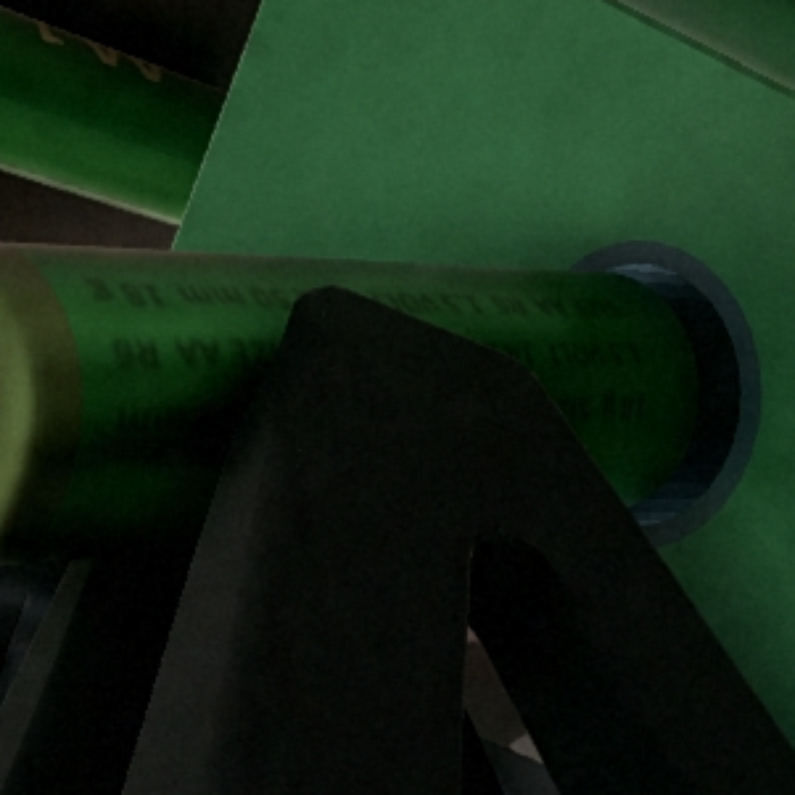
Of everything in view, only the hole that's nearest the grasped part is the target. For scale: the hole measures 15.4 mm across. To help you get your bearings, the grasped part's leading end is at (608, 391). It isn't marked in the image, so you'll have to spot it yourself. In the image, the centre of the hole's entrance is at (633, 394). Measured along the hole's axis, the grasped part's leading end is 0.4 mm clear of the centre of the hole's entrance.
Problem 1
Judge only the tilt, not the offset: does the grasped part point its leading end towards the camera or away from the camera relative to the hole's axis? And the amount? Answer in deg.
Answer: away, 1 degree
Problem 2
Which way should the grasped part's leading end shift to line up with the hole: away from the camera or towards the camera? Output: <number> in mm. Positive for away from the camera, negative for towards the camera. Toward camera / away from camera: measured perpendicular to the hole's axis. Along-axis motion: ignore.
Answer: -1.6
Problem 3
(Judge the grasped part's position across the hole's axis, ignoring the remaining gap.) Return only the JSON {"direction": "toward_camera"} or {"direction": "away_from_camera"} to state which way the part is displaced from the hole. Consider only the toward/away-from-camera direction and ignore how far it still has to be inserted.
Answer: {"direction": "away_from_camera"}
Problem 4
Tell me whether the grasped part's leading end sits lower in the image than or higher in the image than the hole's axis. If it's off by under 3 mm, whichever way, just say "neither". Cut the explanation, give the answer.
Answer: neither
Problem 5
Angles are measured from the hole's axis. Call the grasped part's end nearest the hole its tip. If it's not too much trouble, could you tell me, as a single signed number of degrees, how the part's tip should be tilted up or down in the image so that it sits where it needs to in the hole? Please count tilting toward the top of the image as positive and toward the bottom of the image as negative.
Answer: -2°
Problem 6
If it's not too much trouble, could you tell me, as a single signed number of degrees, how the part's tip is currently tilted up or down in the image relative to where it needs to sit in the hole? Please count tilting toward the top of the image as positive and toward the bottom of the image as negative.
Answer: +2°
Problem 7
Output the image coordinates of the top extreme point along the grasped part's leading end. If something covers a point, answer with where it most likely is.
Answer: (609, 272)
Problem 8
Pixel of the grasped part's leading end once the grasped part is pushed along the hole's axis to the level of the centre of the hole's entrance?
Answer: (612, 391)
